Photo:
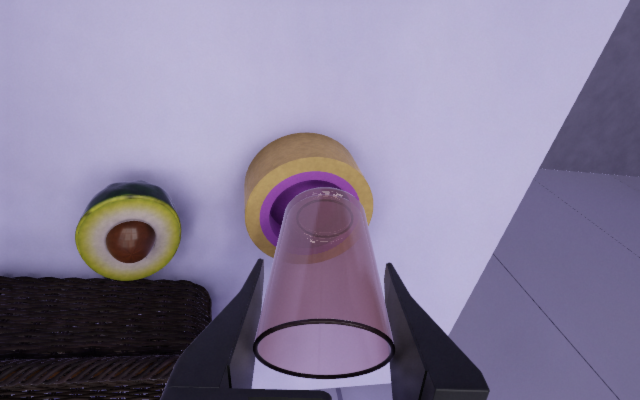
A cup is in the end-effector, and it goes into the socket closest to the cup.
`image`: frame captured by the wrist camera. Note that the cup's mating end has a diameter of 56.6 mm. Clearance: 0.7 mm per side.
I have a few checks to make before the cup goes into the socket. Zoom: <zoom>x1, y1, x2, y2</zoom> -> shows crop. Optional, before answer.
<zoom>150, 40, 510, 400</zoom>
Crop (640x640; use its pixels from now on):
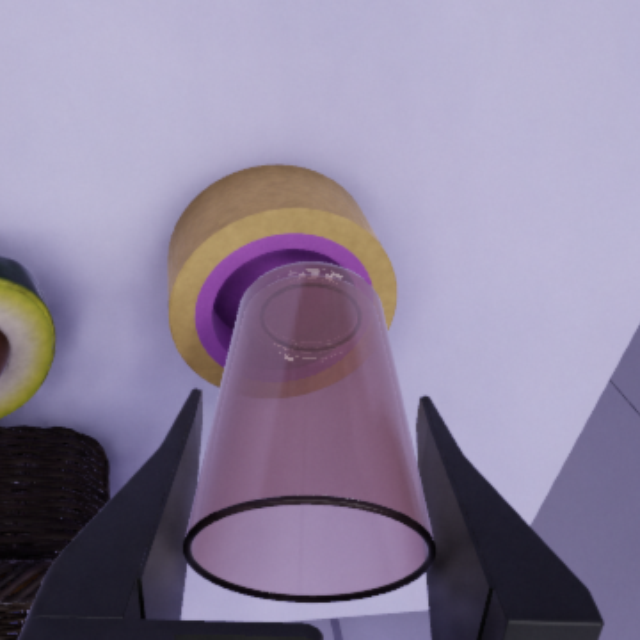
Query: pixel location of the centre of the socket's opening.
(286, 313)
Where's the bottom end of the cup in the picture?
(310, 307)
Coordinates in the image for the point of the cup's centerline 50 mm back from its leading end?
(309, 420)
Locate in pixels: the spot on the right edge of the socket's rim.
(356, 291)
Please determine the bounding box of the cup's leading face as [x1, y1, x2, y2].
[244, 258, 377, 349]
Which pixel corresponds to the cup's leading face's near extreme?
(294, 259)
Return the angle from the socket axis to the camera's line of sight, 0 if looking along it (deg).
36.6 deg
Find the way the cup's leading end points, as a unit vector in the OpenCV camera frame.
[0.02, -0.71, 0.70]
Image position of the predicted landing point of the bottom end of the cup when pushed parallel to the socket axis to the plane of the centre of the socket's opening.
(307, 296)
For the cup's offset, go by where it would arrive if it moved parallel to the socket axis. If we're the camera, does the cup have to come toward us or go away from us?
away from us
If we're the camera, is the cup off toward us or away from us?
toward us
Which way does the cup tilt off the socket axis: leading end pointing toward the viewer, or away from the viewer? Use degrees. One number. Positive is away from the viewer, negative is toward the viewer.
-9.5
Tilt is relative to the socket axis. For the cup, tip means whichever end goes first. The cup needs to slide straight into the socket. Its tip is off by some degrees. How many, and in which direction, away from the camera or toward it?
9.5 degrees, toward the camera.
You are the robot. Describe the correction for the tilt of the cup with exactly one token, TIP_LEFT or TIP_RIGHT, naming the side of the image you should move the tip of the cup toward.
TIP_LEFT
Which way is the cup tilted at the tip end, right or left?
Right
